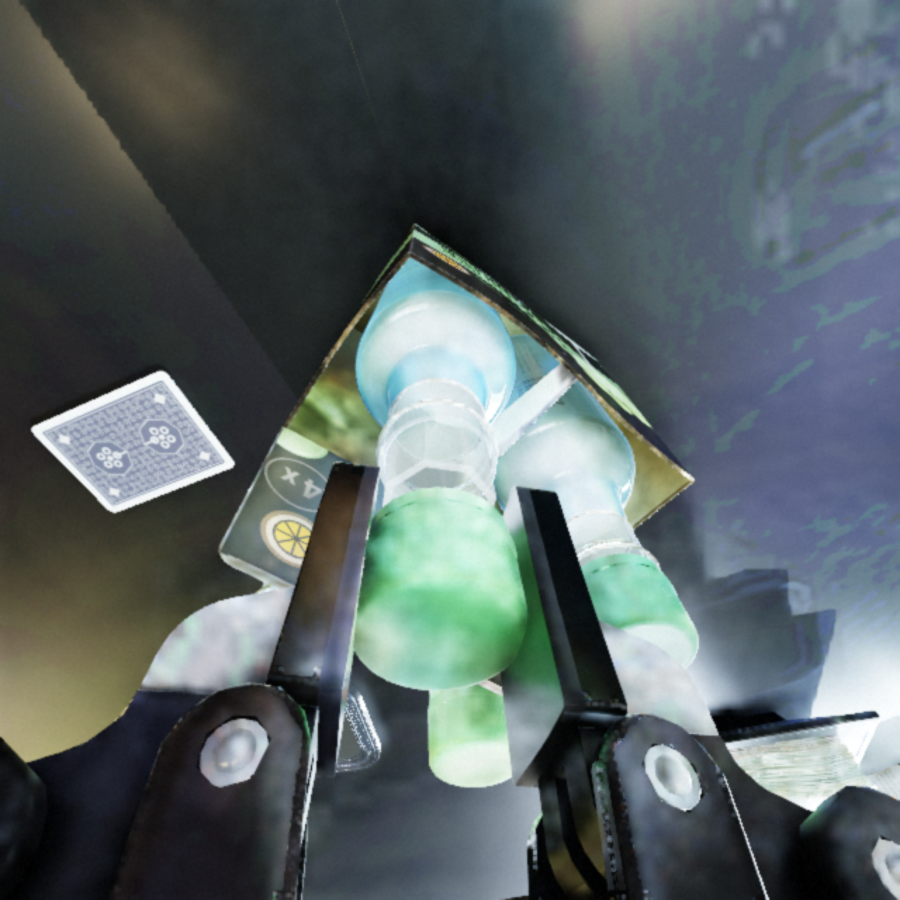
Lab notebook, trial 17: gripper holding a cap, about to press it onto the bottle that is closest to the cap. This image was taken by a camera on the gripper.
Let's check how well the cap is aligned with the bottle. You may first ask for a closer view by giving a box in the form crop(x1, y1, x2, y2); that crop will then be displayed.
crop(270, 450, 580, 760)
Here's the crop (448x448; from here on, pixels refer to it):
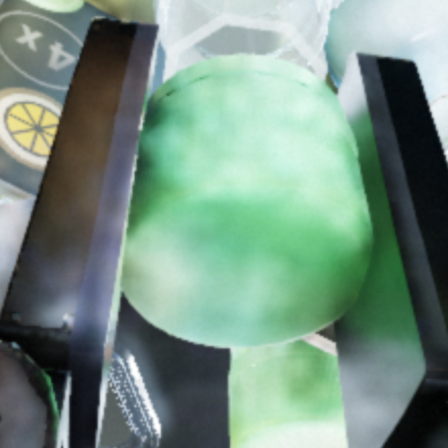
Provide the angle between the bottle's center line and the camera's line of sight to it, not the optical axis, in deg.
37
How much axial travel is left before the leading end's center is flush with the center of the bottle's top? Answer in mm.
5 mm
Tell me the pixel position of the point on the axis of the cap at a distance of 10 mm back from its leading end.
[244, 204]
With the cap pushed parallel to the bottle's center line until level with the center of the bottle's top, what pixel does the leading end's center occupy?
[242, 112]
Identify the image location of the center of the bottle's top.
[243, 85]
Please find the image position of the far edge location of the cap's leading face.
[243, 214]
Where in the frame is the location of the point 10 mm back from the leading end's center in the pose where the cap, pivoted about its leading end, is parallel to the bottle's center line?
[243, 204]
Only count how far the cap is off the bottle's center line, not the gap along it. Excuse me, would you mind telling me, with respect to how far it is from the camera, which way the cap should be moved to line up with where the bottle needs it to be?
Nearer the camera
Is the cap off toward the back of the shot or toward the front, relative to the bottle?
Toward the back
